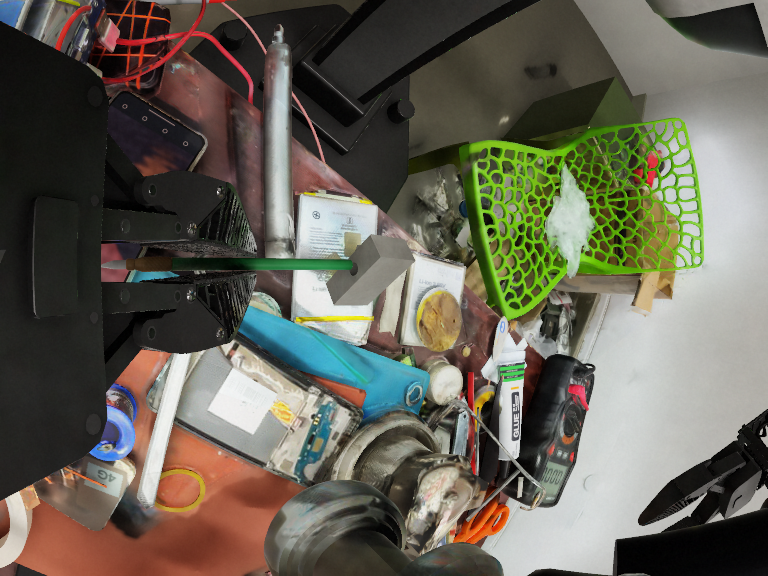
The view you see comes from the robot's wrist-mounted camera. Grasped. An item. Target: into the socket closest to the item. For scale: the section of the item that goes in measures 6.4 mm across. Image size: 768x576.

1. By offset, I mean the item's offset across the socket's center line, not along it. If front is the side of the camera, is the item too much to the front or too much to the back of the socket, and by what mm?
Too much to the back, 2 mm.

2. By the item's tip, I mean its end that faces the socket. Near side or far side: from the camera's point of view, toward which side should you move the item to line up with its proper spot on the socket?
Near side

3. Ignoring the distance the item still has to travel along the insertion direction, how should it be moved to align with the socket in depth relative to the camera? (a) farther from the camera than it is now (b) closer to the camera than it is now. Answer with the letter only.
b

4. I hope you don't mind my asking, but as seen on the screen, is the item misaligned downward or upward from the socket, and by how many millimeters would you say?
Upward, 2 mm

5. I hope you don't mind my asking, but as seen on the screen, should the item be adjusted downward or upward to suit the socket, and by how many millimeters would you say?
Downward, 2 mm

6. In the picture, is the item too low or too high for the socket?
It's too high in the picture.

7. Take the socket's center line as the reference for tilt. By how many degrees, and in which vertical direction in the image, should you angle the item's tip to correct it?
3° down
